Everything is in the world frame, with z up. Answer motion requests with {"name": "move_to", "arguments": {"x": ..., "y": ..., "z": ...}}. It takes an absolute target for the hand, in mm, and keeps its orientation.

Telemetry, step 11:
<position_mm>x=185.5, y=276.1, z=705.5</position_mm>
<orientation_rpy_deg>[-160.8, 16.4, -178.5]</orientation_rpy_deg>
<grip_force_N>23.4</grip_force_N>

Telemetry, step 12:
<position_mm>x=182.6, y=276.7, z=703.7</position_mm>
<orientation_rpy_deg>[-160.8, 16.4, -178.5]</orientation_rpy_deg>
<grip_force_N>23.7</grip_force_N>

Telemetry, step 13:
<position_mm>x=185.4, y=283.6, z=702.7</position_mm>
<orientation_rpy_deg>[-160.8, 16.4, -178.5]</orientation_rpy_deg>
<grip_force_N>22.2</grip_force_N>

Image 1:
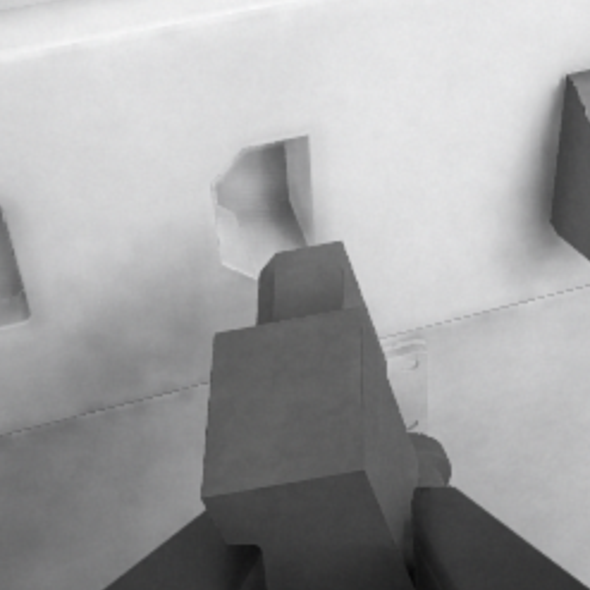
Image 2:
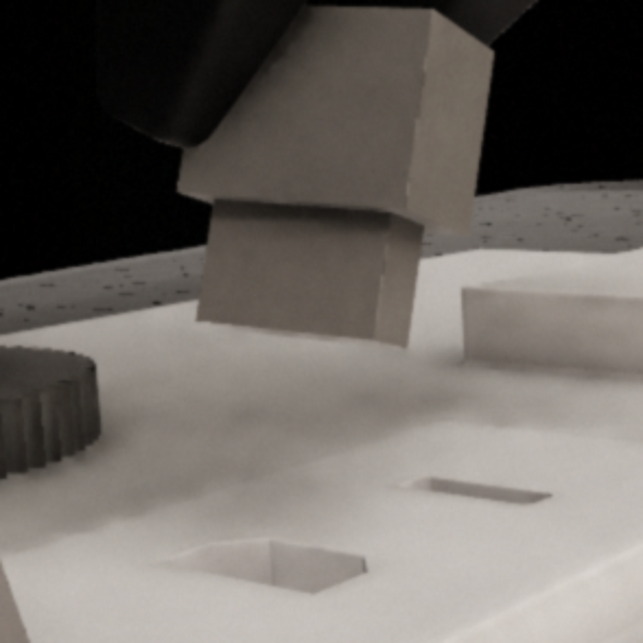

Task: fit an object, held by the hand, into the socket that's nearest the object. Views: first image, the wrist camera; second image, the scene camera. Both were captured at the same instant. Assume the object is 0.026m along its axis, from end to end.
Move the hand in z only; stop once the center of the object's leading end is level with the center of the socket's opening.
{"name": "move_to", "arguments": {"x": 185.4, "y": 283.6, "z": 682.6}}

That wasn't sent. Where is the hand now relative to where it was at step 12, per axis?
x=2.8, y=6.9, z=-1.0

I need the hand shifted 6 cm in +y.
{"name": "move_to", "arguments": {"x": 185.4, "y": 343.6, "z": 702.7}}
